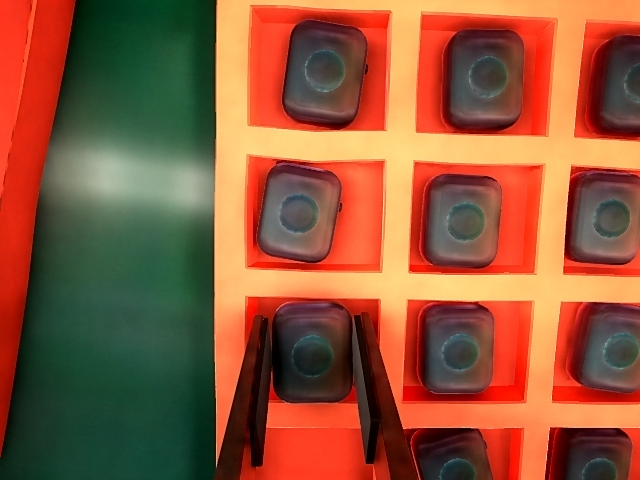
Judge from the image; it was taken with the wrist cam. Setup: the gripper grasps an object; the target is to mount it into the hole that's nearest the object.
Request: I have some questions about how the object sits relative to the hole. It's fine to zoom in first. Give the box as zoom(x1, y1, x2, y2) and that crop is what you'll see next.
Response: zoom(200, 240, 430, 470)
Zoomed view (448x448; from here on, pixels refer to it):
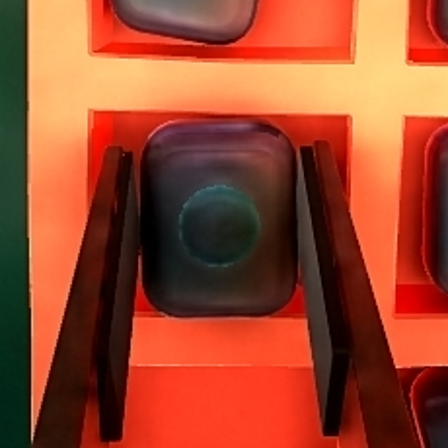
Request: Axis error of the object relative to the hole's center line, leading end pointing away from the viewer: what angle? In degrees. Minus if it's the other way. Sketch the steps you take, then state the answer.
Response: If it were straight, the object would be seen about 21° from end-on
It's seen about 18° from end-on
Its tail end leans 21 - 18 = 3° toward the viewer, so its leading end points away from the viewer
So: 3
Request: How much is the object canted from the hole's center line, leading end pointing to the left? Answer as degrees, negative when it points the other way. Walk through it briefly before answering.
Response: Leading end at (219, 210)
10 mm back along its center line: (219, 223)
If it were straight, that would be at (219, 225)
The difference has a component of 0.5 px to the left
At about 4.08 px/mm, that's 0.5 / 4.08 = 0.1 mm
Its tail end leans asin(0.1 / 10) = 1° that way, so its leading end points to the right
So: -1
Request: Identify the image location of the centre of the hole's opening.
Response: (220, 215)
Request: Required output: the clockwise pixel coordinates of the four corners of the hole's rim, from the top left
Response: (91, 109), (353, 115), (343, 317), (88, 314)
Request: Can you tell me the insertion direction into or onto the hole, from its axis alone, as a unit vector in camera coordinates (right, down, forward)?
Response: [-0.03, -0.08, 1.00]
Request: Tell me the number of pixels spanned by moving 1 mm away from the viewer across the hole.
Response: 3.7
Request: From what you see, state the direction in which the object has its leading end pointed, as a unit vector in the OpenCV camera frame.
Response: [-0.02, -0.02, 1.00]
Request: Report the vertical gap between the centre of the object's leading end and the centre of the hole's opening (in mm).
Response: 2.3
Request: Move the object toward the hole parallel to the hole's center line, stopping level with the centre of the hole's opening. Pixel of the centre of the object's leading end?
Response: (219, 206)
